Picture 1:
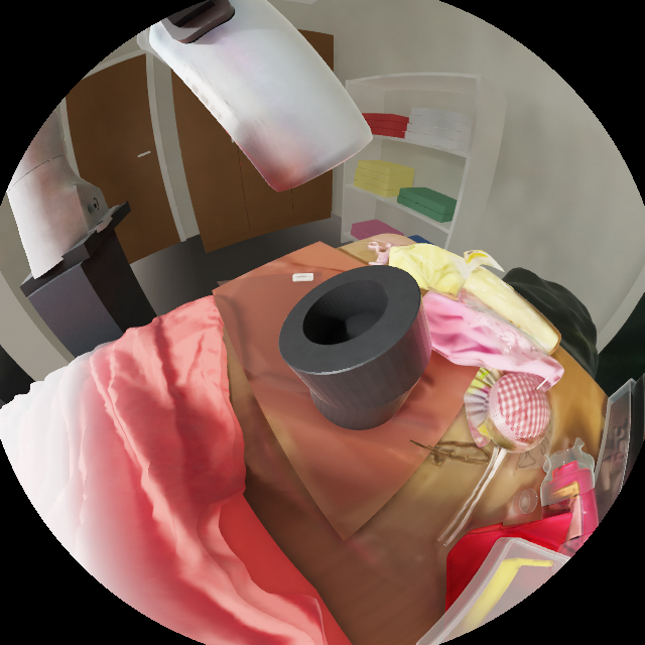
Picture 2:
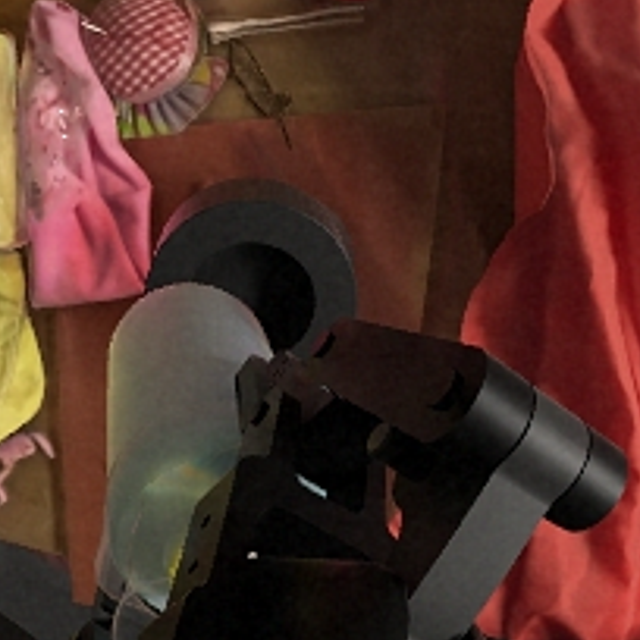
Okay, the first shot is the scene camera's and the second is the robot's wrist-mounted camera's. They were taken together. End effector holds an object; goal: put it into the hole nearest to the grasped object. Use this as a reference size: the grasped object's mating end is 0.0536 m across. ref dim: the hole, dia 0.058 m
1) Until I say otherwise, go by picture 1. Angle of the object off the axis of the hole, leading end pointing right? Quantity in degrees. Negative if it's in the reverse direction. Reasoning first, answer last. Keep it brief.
Leading end at (324, 163)
50 mm back along its center line: (263, 81)
If it were straight, that would be at (274, 80)
The difference has a component of 10.8 px left
At about 2.25 px/mm, that's 10.8 / 2.25 = 4.8 mm
Its tail end leans asin(4.8 / 50) = 6° that way, so its leading end points right
Answer: 6

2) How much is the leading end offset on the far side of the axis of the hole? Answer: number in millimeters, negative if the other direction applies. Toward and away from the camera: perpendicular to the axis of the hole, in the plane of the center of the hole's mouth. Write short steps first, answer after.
Picture 1: leading end at (324, 163), hole at (343, 308)
Picture 2: leading end at (187, 354), hole at (251, 303)
Let g be the gap along the axis, d the offset away from picture 1's camera, and s the offset to the right in picture 1
s ≈ 26.7 mm
In picture 1 it looks 63.6 mm out along the axis: 0.83 g + 0.55 d - 0.06 s = 63.6
In picture 2 it looks 17.2 mm out along the axis: 0.39 g + 0.8 d - 0.44 s = 17.2
Solving: g = 80.6 mm, d = -3.1 mm
Answer: -3.1

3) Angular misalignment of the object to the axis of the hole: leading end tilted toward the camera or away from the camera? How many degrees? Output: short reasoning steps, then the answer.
If it were straight, the object would be seen about 90° from end-on
It's seen about 81° from end-on
Its tail end leans 90 - 81 = 9° toward the camera, so its leading end points away from the camera
Answer: 9° away
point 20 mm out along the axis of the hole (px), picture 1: (329, 283)
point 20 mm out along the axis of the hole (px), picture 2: (251, 322)
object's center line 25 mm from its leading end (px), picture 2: (193, 384)
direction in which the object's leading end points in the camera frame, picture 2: [-0.17, -0.21, 0.96]
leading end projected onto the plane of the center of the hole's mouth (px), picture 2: (201, 270)
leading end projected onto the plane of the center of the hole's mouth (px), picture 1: (384, 293)

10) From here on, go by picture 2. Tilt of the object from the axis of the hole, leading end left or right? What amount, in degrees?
8° left

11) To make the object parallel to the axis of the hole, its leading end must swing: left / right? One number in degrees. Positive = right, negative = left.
8
